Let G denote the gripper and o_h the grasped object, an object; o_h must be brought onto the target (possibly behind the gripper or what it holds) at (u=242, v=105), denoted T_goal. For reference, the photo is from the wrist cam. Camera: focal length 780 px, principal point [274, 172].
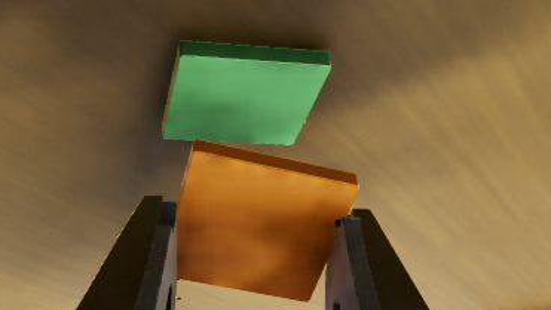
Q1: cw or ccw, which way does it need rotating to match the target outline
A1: ccw
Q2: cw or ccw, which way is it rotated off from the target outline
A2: cw
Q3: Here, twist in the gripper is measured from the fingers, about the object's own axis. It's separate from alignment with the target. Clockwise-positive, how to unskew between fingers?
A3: -12°
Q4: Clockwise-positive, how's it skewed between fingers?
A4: +12°
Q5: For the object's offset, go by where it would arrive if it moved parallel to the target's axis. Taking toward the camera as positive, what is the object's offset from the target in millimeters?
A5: 3.0 mm
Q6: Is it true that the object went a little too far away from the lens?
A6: No
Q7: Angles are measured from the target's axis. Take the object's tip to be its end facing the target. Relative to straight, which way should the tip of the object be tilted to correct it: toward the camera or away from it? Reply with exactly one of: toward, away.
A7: toward
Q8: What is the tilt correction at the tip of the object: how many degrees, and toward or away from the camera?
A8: 25° toward the camera
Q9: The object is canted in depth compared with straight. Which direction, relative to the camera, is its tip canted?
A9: Away from the camera
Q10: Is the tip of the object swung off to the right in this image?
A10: Yes.
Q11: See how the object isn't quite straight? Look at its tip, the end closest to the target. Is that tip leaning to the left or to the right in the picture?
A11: Right
